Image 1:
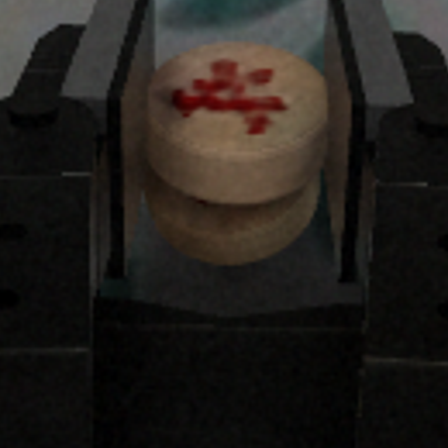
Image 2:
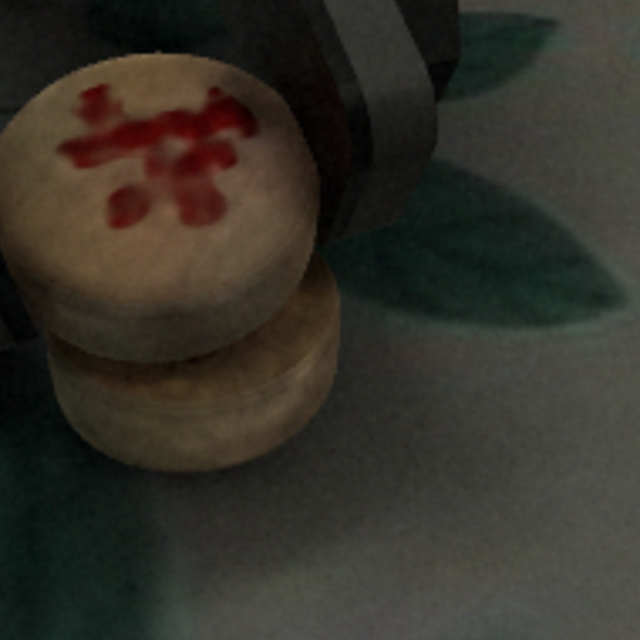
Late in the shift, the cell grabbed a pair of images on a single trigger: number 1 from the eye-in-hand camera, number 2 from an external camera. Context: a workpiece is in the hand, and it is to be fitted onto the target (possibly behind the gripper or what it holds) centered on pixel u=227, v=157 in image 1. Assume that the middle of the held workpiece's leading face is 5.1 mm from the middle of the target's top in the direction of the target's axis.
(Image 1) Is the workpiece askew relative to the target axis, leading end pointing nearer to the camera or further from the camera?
Nearer
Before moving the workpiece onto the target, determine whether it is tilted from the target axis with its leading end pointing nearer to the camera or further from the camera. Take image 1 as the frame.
Nearer
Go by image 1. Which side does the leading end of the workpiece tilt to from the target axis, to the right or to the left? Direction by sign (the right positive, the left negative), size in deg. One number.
-8
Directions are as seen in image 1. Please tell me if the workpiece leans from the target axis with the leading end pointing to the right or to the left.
Left
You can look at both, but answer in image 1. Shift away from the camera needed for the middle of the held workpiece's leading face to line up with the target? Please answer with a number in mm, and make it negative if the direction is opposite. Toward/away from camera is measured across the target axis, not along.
2
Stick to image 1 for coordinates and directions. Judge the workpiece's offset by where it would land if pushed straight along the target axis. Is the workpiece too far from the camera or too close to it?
Too close to the camera, by 2 mm.
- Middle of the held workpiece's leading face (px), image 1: (236, 148)
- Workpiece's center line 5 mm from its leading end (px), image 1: (237, 118)
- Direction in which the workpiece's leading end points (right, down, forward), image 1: [0.01, 0.83, 0.56]
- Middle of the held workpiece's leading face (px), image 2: (165, 233)
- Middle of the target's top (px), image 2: (196, 289)
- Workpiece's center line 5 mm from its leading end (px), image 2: (160, 197)
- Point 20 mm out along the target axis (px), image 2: (185, 86)
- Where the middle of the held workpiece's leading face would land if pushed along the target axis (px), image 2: (168, 279)
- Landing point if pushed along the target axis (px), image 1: (240, 169)
